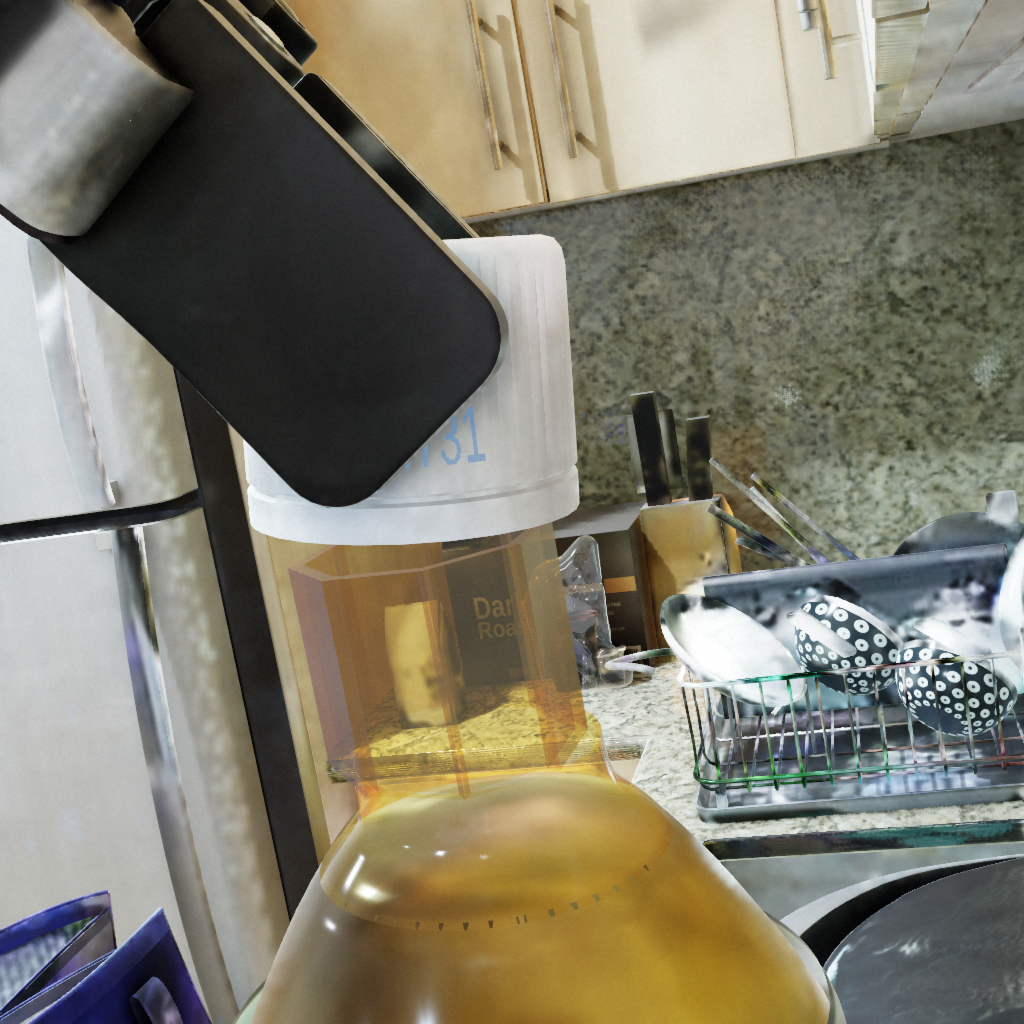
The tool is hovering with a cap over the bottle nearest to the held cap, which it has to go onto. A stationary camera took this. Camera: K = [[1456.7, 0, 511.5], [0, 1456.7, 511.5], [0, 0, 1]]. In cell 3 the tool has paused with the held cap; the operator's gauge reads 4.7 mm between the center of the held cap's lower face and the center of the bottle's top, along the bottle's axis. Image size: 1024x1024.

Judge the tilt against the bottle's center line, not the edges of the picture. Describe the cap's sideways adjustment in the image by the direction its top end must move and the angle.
Left, 6°
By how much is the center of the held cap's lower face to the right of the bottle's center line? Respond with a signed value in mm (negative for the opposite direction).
0.2
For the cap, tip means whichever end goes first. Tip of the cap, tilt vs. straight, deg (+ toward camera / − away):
-2°
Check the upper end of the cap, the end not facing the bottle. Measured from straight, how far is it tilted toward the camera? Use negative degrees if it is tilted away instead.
2°
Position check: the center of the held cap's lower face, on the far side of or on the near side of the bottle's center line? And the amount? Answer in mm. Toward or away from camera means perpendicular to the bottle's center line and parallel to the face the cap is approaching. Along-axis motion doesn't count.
9.0 mm to the near side
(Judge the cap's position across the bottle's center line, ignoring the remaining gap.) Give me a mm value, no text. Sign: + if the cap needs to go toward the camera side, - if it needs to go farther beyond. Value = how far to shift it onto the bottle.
-9.0
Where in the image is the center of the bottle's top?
(419, 542)
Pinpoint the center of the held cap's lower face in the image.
(415, 510)
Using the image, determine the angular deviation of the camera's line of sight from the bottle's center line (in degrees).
80
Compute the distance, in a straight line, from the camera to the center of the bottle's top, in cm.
14.7 cm
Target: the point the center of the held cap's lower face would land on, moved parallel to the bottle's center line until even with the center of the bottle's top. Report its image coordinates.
(424, 558)
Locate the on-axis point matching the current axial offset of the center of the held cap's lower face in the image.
(411, 496)
